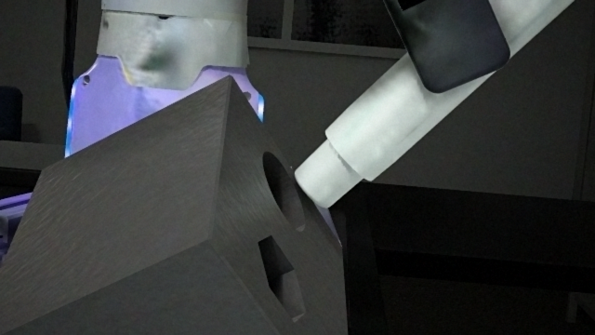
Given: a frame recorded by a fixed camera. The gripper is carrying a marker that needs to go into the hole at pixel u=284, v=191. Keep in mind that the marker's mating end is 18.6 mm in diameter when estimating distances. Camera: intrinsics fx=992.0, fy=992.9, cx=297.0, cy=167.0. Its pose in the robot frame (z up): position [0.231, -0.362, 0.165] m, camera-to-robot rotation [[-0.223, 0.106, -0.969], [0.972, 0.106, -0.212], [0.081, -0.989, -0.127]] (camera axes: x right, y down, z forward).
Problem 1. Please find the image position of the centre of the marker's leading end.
(309, 190)

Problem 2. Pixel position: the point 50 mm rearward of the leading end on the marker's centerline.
(451, 60)

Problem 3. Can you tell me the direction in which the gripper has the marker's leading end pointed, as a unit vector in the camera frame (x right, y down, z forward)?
[-0.71, 0.66, 0.23]

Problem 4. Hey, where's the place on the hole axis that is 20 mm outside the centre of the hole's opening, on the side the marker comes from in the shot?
(355, 157)

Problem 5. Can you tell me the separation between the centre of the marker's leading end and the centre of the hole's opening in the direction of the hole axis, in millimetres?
2 mm

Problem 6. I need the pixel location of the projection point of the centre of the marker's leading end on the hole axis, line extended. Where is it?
(291, 187)

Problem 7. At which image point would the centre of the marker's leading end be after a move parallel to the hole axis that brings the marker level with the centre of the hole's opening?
(302, 194)

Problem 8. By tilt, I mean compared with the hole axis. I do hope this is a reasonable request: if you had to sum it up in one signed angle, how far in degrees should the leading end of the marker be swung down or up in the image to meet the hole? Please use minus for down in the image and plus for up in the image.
+17°

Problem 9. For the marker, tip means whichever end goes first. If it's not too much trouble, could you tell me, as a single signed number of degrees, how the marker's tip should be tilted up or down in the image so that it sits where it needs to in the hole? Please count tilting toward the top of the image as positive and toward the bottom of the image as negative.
+17°

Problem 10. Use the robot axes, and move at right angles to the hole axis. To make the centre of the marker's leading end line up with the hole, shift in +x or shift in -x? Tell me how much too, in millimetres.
+x, 15 mm

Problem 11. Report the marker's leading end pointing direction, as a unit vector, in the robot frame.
[0.00, -0.67, -0.74]

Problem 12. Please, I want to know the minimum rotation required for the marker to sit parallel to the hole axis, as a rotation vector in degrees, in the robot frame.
[-17, 0, 0]

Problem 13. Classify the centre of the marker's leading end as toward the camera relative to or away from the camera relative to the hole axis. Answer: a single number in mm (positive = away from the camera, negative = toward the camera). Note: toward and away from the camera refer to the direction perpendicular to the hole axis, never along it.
+15
